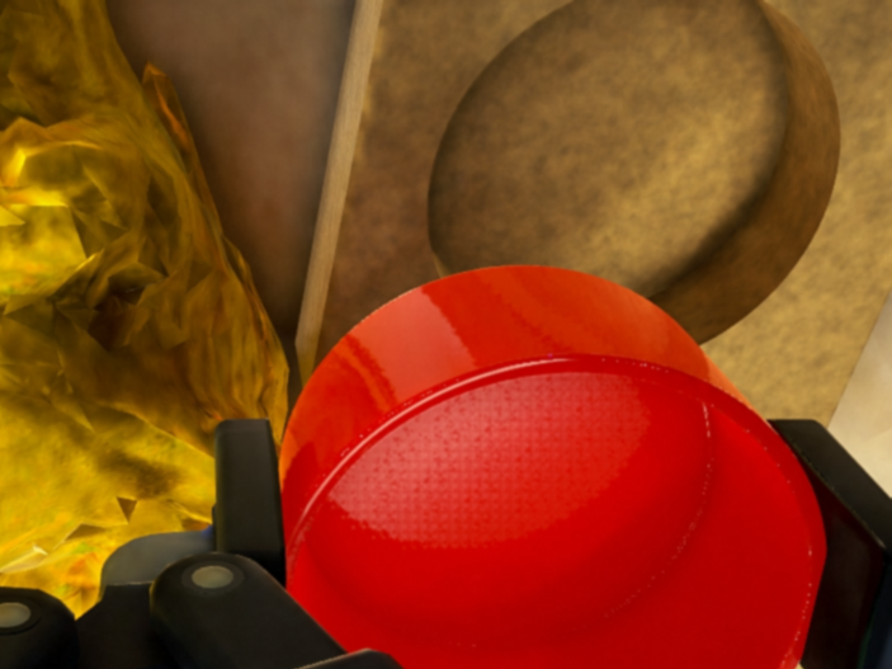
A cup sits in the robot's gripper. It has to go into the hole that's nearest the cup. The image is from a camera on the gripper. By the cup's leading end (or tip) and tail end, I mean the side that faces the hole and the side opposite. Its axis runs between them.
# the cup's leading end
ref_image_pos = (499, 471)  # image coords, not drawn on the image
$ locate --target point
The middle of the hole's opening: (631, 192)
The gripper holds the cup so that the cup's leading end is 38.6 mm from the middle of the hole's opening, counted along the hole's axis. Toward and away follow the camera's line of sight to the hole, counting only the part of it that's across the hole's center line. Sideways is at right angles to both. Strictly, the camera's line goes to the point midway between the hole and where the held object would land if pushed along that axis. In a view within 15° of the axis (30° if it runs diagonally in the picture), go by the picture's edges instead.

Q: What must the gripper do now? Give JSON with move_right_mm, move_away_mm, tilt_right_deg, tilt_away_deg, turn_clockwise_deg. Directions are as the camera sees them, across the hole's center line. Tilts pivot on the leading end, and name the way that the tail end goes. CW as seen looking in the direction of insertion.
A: {"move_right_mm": 34.5, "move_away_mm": -6.5, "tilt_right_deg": 0, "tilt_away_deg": 7, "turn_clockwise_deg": 0}

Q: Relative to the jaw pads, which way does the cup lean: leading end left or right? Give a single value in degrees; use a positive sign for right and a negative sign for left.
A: 1

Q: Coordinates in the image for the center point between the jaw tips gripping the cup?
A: (502, 470)

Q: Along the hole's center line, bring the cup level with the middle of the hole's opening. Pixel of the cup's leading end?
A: (448, 337)
